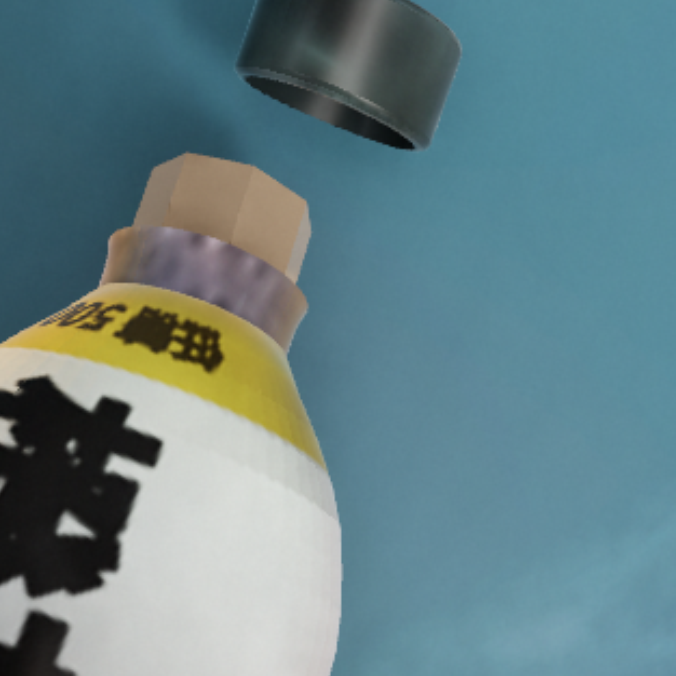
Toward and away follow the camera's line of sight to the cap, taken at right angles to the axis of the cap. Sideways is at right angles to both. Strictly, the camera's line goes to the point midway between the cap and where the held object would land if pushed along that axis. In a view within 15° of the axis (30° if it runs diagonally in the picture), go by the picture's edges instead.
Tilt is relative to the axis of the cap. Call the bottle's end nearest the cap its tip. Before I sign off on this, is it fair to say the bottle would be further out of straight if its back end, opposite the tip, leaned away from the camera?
No
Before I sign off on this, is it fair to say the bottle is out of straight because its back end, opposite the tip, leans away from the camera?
No
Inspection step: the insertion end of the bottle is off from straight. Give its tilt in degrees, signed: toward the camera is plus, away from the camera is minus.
-25°
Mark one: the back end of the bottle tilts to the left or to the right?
right
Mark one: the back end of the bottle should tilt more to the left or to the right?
left
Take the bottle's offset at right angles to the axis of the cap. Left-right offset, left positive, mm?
8.7 mm
